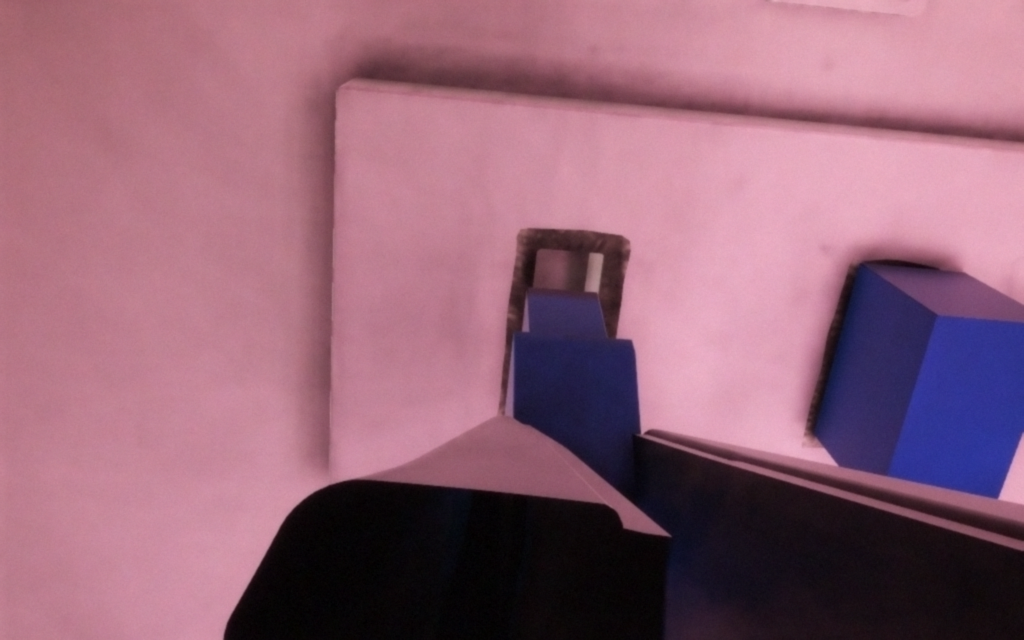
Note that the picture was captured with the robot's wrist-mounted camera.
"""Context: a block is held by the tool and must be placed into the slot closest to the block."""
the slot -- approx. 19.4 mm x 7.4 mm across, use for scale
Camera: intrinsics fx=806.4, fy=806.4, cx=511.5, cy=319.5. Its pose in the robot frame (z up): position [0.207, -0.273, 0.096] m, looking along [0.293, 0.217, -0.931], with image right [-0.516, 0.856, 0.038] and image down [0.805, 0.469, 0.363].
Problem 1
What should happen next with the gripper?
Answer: Tilt the block's back end 3° right and 8° toward the camera, pivoting on its leading end. Move the block 0.19 cm right and 0.12 cm away from the camera. Then push it straight in.
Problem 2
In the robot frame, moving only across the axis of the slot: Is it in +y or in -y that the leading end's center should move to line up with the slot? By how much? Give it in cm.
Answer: +y, 0.21 cm
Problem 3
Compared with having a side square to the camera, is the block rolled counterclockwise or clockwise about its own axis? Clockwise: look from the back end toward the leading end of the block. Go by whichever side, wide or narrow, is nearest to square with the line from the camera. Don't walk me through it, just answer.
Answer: clockwise
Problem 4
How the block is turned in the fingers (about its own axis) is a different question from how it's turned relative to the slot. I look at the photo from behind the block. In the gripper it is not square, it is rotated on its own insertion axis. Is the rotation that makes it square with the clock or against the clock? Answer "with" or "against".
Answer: with
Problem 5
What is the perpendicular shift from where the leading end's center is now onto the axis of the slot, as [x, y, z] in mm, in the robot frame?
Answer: [-0.4, 2.1, 0.0]
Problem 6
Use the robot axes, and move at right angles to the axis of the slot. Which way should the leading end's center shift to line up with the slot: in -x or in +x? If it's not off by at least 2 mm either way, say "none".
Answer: none
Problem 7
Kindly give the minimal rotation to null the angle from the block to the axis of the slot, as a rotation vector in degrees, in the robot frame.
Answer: [3, -8, 0]
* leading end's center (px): (550, 375)
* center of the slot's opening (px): (560, 335)
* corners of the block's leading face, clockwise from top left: (526, 286), (597, 292), (571, 453), (508, 449)
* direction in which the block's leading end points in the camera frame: [-0.01, -0.49, 0.87]
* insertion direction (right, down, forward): [-0.04, -0.36, 0.93]
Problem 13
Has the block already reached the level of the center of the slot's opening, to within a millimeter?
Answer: no
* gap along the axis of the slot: 1.17 cm
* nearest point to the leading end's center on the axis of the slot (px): (571, 381)
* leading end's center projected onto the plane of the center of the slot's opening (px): (541, 329)
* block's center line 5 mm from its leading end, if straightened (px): (555, 398)
